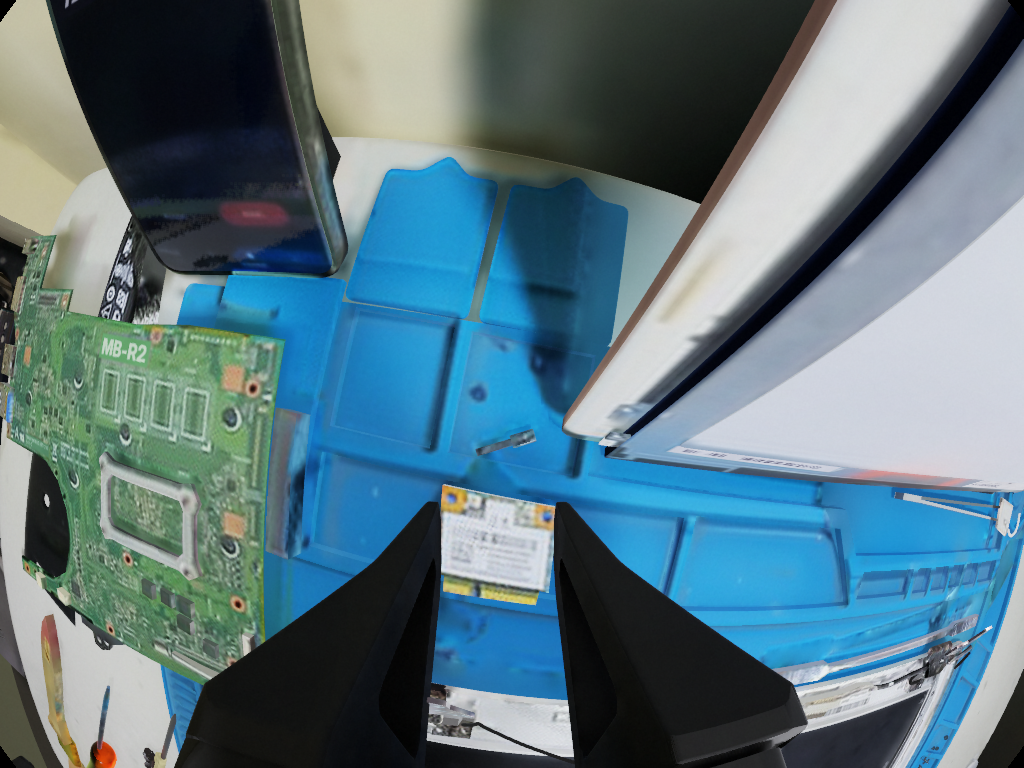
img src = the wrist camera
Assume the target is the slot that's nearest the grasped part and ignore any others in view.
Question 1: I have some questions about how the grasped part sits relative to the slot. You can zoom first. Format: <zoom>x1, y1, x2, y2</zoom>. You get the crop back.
<zoom>150, 138, 780, 768</zoom>
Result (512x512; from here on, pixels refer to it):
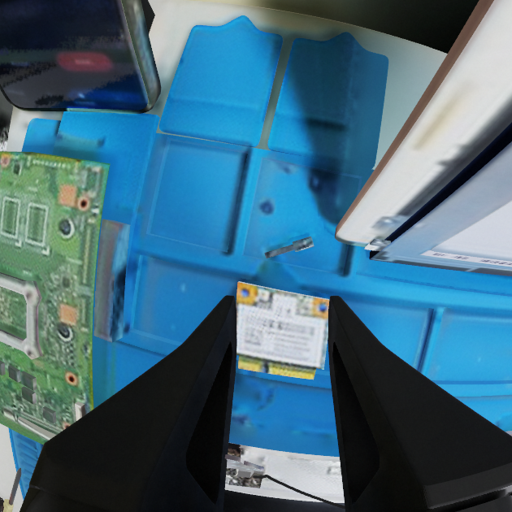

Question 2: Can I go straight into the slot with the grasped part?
No. Tilt the grasped part's rear end 4° away from the viewer, pivoting on its leading end. Then slide it straight in.

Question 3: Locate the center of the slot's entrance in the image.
(279, 328)

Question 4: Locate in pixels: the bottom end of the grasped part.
(280, 331)

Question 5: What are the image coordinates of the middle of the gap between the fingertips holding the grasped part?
(282, 310)

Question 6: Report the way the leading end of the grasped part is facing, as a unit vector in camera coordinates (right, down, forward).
[-0.02, 0.16, 0.99]

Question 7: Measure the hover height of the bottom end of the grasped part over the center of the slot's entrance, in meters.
0.005

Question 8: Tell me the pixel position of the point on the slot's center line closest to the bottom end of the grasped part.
(278, 332)

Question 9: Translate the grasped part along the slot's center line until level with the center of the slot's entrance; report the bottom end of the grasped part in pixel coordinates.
(280, 327)

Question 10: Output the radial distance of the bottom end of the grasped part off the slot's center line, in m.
0.001
